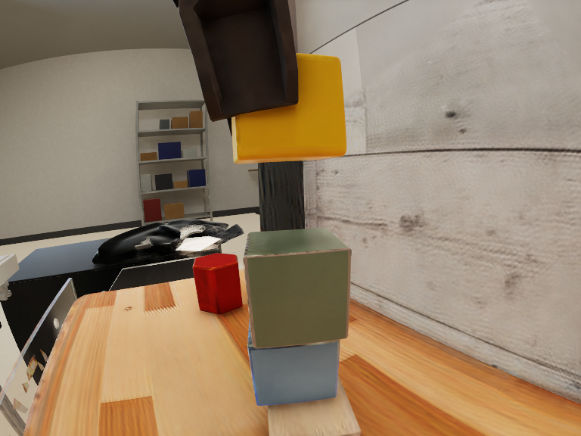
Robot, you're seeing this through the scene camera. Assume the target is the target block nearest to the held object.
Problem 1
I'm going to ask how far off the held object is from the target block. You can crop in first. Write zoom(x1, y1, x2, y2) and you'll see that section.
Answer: zoom(210, 120, 440, 350)
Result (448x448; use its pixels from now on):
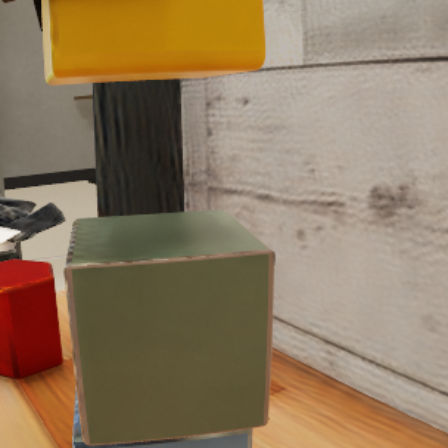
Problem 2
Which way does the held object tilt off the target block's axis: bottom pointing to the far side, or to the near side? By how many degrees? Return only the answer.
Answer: 0.4° to the far side
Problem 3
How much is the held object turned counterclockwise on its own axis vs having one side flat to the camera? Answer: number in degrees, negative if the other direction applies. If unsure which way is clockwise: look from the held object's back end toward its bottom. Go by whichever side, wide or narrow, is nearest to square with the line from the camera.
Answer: 12.2
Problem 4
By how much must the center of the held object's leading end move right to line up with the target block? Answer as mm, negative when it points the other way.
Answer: 2
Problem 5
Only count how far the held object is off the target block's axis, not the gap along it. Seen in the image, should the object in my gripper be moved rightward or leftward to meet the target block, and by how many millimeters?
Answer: Rightward, 2 mm
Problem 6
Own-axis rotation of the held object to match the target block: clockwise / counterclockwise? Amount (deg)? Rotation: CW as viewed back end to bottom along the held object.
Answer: 7.5° clockwise
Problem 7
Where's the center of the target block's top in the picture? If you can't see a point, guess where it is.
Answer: [160, 232]
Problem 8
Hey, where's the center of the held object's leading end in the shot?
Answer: [142, 77]
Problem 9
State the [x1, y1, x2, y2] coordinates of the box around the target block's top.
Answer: [61, 208, 278, 265]
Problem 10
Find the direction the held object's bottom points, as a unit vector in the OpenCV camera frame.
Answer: [0.05, 0.98, 0.17]
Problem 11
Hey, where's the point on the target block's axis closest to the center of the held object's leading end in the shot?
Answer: [153, 77]
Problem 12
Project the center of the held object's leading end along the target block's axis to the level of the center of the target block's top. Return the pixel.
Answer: [149, 233]
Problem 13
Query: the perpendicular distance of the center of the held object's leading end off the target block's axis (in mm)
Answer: 2
